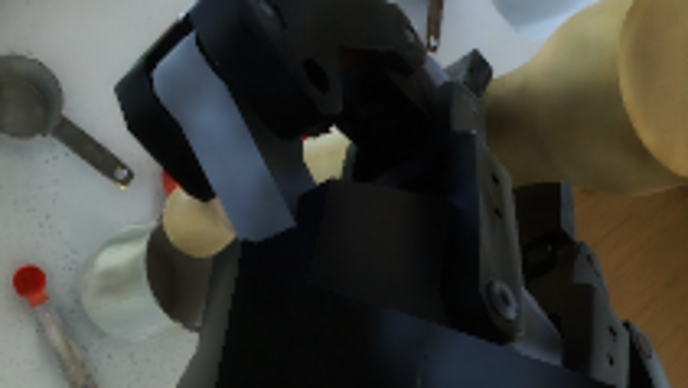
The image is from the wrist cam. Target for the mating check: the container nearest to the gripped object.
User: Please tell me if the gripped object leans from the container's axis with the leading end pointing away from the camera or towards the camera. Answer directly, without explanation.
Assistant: Away

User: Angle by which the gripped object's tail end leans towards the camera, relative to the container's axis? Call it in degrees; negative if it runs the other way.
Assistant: 5

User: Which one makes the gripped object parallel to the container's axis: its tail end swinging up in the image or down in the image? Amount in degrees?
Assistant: Up, 3°

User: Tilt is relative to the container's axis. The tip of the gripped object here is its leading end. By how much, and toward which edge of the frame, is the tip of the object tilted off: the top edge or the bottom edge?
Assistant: 3° toward the top edge

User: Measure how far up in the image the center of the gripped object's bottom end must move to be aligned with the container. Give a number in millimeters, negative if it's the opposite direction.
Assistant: -26.4

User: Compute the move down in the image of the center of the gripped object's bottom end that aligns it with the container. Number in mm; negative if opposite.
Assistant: 26.4

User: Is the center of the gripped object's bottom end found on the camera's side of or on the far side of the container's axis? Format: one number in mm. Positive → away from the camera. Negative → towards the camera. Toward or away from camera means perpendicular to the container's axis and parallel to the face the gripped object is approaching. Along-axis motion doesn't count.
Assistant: -0.1

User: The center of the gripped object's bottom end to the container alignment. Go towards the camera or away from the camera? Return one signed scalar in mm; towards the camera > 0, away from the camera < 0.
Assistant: -0.1
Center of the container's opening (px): (211, 264)
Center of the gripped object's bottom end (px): (198, 219)
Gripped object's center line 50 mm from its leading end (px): (231, 209)
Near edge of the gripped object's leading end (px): (164, 230)
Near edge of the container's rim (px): (149, 287)
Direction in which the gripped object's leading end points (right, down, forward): [-0.37, 0.08, 0.93]
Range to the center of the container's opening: 39.3 cm
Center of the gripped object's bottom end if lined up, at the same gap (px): (214, 263)
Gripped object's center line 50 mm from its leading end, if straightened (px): (237, 202)
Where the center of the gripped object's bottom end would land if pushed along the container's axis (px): (196, 220)
